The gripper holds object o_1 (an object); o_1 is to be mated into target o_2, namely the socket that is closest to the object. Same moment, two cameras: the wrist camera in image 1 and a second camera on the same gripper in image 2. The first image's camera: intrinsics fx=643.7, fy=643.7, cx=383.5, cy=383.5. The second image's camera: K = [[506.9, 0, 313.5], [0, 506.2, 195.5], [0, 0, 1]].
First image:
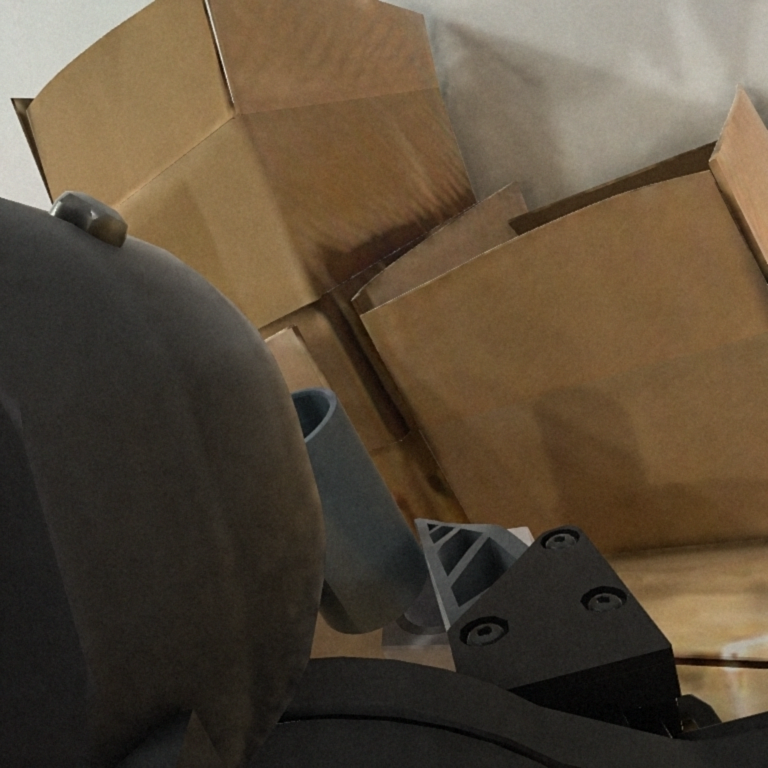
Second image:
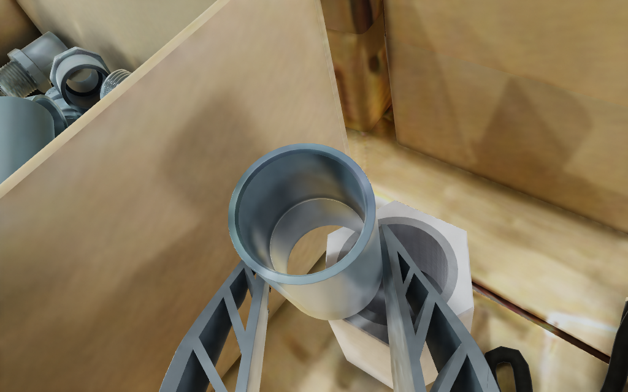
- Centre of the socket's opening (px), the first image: (457, 583)
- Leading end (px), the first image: (373, 584)
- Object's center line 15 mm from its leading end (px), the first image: (346, 540)
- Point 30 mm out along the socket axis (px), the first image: (400, 481)
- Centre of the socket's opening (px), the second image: (395, 267)
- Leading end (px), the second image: (331, 268)
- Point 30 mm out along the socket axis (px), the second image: (387, 212)
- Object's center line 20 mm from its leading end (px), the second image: (321, 249)
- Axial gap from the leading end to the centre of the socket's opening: 11.6 mm
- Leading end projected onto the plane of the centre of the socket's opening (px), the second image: (337, 286)
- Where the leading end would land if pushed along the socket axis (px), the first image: (396, 623)

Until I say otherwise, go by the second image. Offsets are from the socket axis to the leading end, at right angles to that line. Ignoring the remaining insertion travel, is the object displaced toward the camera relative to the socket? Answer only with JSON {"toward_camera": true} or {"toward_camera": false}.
{"toward_camera": true}

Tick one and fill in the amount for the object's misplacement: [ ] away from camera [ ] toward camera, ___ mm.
Toward camera, 1.2 mm

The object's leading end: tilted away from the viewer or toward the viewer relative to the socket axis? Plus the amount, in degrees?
Away, 13.8°

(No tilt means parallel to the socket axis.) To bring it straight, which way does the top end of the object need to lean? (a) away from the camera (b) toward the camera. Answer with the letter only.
a
